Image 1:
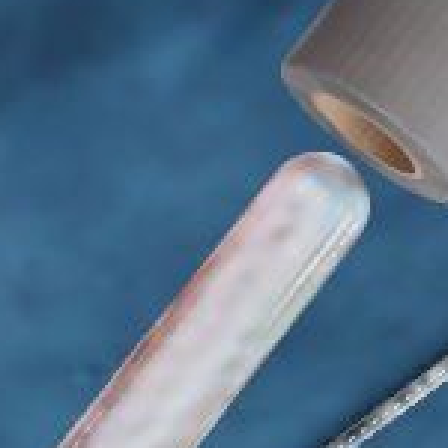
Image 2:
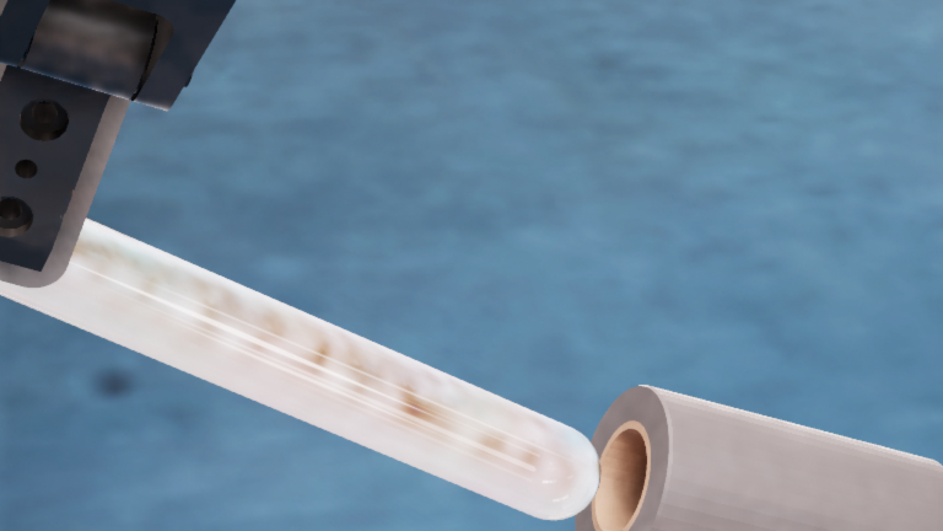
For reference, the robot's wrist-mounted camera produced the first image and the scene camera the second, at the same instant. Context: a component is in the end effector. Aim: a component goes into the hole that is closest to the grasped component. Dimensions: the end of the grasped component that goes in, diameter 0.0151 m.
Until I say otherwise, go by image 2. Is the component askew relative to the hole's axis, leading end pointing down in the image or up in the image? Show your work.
Leading end at x=593, y=489
50 mm back along its center line: x=317, y=372
If it were straight, that would be at x=301, y=418
The difference has a component of 48.7 px up in the image
At about 6.62 px/mm, that's 48.7 / 6.62 = 7.4 mm
Its tail end leans asin(7.4 / 50) = 9° that way, so its leading end points down in the image
Final answer: down
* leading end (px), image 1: x=348, y=165
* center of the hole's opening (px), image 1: x=366, y=136
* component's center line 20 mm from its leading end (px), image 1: x=264, y=271
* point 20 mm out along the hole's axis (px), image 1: x=281, y=247
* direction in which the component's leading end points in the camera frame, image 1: [0.61, -0.78, 0.12]
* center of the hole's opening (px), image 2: x=620, y=481
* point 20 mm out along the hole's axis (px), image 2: x=508, y=453
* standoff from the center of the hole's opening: 4.5 mm
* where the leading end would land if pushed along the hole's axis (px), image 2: x=618, y=495
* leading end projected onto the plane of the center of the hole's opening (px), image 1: x=367, y=140
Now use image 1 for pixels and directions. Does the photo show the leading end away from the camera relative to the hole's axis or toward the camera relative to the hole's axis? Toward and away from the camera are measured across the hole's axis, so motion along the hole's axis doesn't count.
away
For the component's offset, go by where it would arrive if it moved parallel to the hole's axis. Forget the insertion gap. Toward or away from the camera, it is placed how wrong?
Too far away from the camera
